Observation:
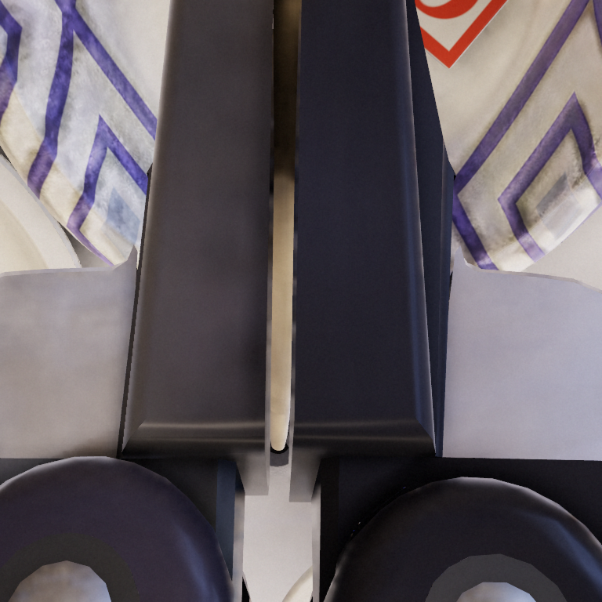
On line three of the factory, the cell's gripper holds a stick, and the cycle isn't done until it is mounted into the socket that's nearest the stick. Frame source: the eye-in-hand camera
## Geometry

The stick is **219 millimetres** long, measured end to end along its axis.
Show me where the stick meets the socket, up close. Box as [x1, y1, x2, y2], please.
[220, 390, 320, 490]
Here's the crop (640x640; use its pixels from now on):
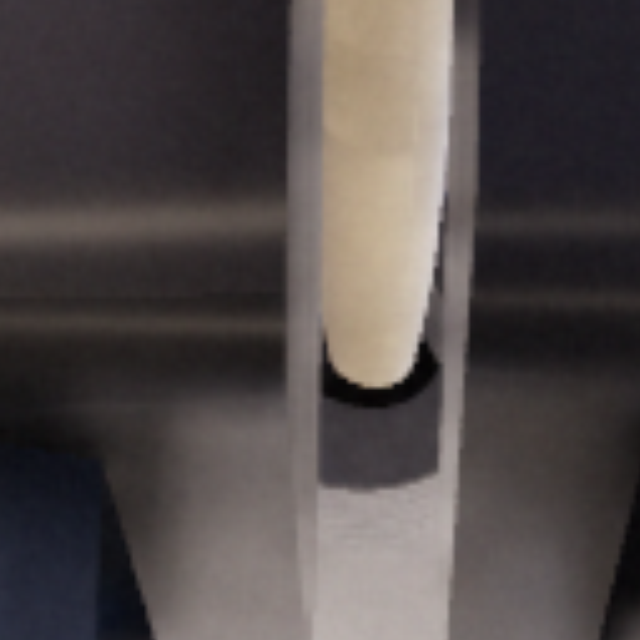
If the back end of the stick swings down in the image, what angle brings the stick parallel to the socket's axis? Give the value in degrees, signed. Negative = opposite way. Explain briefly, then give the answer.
Leading end at [371, 353]
50 mm back along its center line: [380, 111]
If it were straight, that would be at [381, 94]
The difference has a component of 16.8 px down in the image
At about 27.4 px/mm, that's 16.8 / 27.4 = 0.6 mm
Its back end leans asin(0.6 / 50) = 1° that way, so its leading end points up in the image
Final answer: -1
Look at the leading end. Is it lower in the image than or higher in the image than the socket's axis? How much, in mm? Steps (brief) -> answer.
Leading end at [371, 353], socket at [365, 329]
Gap along the axis ≈ 6.6 mm
Pushed straight in, it lands at [371, 379]
Its miss has a component of 50.1 px down in the image
Scale that way ≈ 20.9 px/mm
Offset = 50.1 / 20.9 = 2.4 mm
Final answer: Lower, 2.4 mm
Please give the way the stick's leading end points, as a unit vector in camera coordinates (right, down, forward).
[-0.04, 0.37, 0.93]
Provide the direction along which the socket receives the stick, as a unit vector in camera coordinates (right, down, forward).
[-0.04, 0.38, 0.92]
